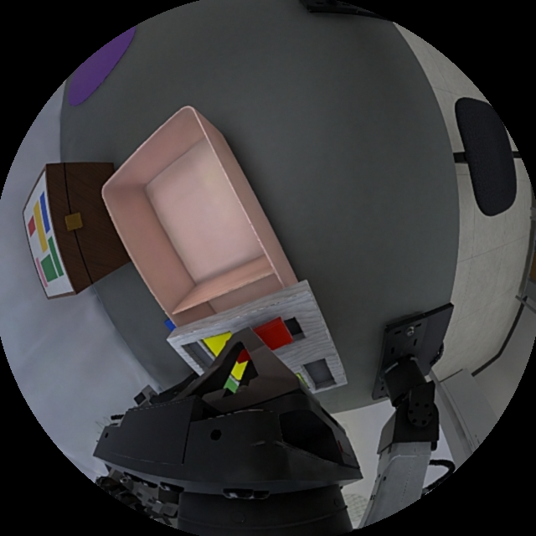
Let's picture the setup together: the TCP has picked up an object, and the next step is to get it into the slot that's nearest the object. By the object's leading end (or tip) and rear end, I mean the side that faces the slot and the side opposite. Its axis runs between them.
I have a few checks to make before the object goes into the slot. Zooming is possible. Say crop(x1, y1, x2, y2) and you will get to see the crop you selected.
crop(190, 260, 360, 430)
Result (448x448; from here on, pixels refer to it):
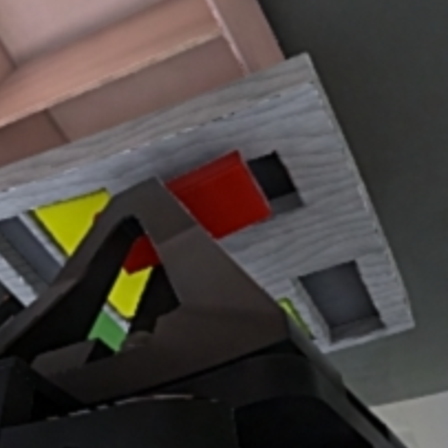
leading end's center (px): x=180, y=208
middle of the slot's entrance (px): x=214, y=206
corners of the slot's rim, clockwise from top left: x=124, y=200, x=276, y=150, x=307, y=208, x=162, y=249
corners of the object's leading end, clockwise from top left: x=93, y=213, x=237, y=147, x=268, y=200, x=129, y=259
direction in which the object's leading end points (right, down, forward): [-0.07, -0.26, 0.96]
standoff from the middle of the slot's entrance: 5.2 mm
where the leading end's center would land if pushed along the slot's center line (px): x=182, y=195

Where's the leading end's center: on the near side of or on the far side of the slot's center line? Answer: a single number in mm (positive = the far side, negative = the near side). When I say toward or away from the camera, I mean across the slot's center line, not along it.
-2.1

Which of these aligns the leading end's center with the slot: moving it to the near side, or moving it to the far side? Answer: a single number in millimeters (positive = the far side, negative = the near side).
2.1

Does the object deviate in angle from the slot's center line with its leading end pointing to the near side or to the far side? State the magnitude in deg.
8° to the far side

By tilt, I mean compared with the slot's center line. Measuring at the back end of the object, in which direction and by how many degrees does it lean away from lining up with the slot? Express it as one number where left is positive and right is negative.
-8°
